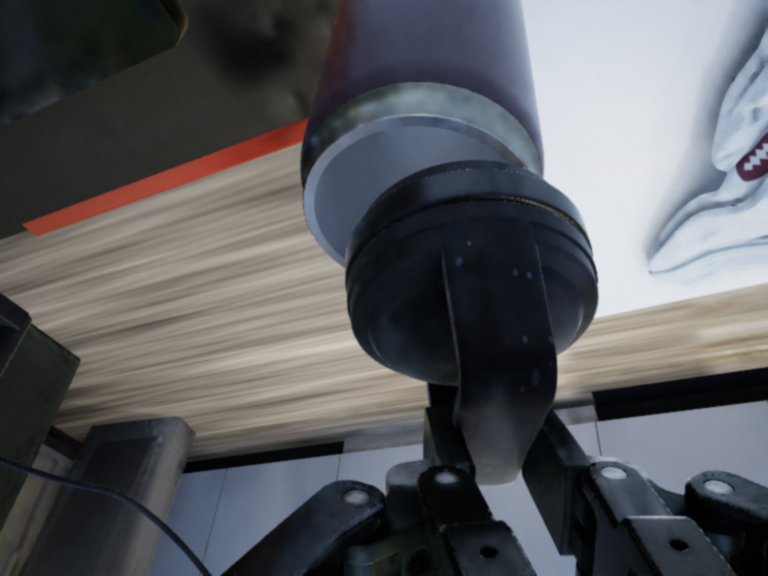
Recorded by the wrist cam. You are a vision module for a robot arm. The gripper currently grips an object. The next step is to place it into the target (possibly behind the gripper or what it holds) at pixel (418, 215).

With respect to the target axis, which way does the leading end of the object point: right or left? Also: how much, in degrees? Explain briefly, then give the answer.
Leading end at (461, 241)
50 mm back along its center line: (480, 371)
If it were straight, that would be at (462, 367)
The difference has a component of 18.9 px right
At about 3.58 px/mm, that's 18.9 / 3.58 = 5.3 mm
Its rear end leans asin(5.3 / 50) = 6° that way, so its leading end points left
=> 6 degrees left
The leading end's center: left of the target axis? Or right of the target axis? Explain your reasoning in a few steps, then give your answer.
Leading end at (461, 241), target at (418, 215)
Gap along the axis ≈ 5.7 mm
Pushed straight in, it lands at (461, 229)
Its miss has a component of 43.7 px right
Scale that way ≈ 2.98 px/mm
Offset = 43.7 / 2.98 = 14.7 mm
=> Right
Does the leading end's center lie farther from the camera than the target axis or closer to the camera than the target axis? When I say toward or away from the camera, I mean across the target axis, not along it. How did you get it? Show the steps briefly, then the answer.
Leading end at (461, 241), target at (418, 215)
Gap along the axis ≈ 5.7 mm
Pushed straight in, it lands at (461, 229)
Its miss has a component of 13.3 px farther from the camera
Scale that way ≈ 2.17 px/mm
Offset = 13.3 / 2.17 = 6.1 mm
=> Farther
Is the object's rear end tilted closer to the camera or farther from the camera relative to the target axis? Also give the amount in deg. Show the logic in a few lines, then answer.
If it were straight, the object would be seen about 45° from end-on
It's seen about 48° from end-on
Its rear end leans 48 - 45 = 3° farther from the camera, so its leading end points closer to the camera
=> 3 degrees farther
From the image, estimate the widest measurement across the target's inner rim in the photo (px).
211
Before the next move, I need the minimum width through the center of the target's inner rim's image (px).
158
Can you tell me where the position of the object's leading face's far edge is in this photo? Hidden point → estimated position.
(456, 303)
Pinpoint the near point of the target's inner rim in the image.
(417, 125)
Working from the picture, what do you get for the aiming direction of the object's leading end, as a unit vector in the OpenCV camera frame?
[-0.03, -0.79, 0.62]
